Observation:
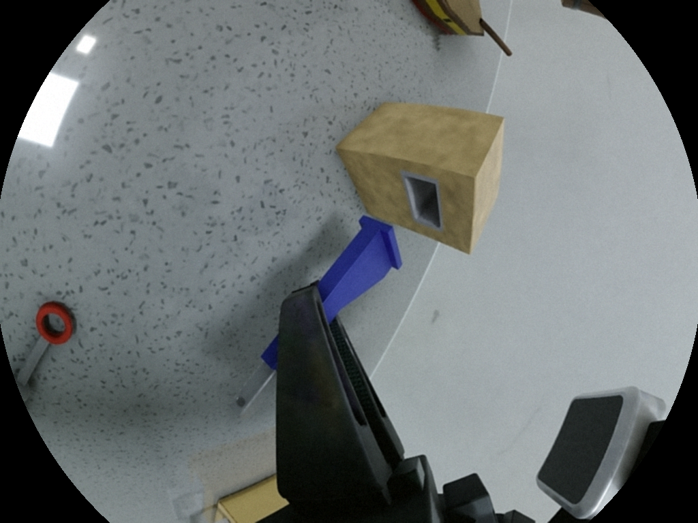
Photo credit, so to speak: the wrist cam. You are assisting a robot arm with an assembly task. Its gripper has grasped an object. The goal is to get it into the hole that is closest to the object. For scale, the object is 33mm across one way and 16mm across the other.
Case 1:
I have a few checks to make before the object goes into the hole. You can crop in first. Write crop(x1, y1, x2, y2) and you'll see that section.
crop(180, 120, 500, 440)
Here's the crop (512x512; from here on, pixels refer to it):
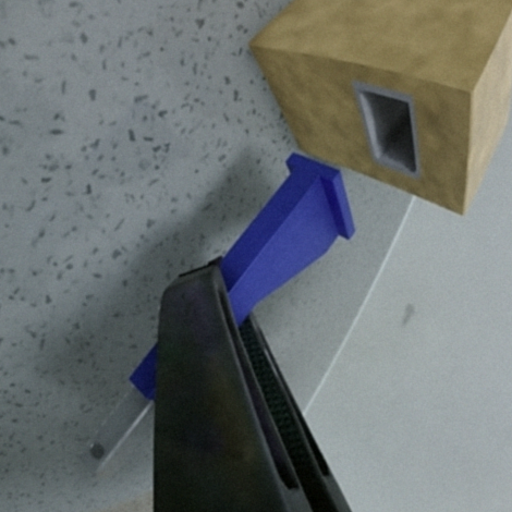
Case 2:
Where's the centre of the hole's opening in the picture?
(390, 133)
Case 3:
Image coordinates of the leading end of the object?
(327, 195)
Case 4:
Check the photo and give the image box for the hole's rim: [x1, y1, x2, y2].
[357, 88, 416, 173]
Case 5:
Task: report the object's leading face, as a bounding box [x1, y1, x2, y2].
[292, 151, 356, 233]
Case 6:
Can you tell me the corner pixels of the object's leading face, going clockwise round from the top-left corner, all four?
(292, 151), (341, 170), (356, 233), (317, 214)
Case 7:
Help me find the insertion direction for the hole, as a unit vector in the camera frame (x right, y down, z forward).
[0.58, -0.78, 0.21]
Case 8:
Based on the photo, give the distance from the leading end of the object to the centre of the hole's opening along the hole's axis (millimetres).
28.5
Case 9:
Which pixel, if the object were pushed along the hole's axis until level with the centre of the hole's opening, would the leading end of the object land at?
(373, 129)
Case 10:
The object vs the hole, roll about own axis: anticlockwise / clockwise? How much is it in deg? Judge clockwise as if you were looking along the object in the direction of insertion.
2° clockwise
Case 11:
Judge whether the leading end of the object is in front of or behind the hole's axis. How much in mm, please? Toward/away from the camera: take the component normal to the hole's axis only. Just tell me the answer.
3.5 mm behind
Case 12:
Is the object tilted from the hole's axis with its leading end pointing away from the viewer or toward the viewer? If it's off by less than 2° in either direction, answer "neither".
Away
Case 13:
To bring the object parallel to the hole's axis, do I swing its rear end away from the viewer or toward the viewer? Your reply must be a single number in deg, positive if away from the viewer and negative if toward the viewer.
3
